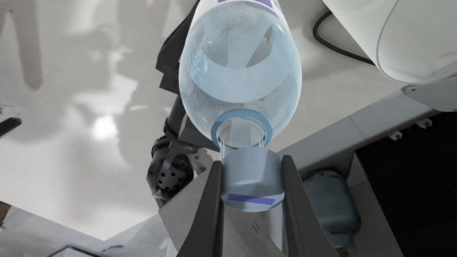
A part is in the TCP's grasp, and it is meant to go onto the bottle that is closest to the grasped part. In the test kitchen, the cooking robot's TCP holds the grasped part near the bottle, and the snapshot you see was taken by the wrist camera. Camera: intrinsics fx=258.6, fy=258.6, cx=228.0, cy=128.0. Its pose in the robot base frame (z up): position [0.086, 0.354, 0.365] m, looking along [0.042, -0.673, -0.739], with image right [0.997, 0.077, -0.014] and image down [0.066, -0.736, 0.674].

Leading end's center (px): (251, 165)
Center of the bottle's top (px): (242, 161)
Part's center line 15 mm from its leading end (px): (252, 193)
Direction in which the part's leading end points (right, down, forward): [0.03, -0.73, 0.68]
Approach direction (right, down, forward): [0.01, -0.67, 0.74]
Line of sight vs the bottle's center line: 49.7 degrees
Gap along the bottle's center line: 2.0 mm
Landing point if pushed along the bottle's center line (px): (251, 162)
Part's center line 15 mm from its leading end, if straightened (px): (253, 192)

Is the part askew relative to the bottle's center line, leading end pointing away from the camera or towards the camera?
Towards

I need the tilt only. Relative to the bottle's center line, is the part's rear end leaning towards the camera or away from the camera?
Away

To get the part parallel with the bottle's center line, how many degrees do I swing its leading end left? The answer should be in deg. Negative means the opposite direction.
1.3

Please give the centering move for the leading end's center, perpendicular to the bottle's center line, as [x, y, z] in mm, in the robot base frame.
[-4.2, 0.0, 0.0]

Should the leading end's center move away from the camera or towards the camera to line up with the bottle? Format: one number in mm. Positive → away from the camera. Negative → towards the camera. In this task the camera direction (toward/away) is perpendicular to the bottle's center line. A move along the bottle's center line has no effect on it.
-0.7

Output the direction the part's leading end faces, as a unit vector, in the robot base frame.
[0.01, 0.08, -1.00]
